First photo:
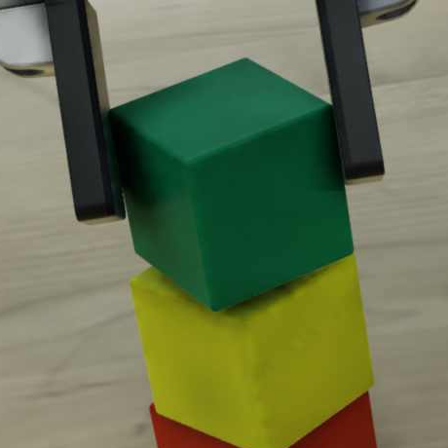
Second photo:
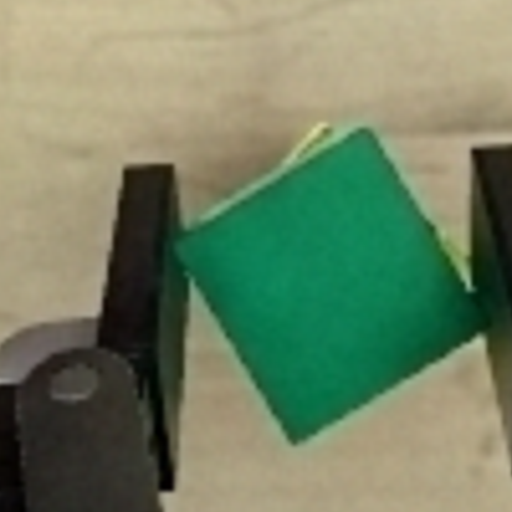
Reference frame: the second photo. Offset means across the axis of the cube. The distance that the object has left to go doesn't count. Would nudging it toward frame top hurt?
Yes
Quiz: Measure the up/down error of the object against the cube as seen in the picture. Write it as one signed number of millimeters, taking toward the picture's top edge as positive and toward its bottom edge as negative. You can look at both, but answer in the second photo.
+1.5 mm
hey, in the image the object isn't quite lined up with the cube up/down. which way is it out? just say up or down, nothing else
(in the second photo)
up
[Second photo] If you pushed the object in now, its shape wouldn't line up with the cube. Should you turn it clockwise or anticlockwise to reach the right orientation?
Turn it anticlockwise.
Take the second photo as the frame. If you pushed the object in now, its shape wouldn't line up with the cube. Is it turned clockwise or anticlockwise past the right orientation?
It's turned clockwise past it.
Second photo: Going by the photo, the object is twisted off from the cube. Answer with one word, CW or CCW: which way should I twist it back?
CCW
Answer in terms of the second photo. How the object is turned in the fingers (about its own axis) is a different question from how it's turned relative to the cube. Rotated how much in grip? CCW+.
+28°
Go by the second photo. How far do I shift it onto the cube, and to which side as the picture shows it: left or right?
0.9 mm to the right
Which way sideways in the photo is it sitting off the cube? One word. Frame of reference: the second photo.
left
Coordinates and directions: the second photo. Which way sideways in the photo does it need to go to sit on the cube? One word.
right
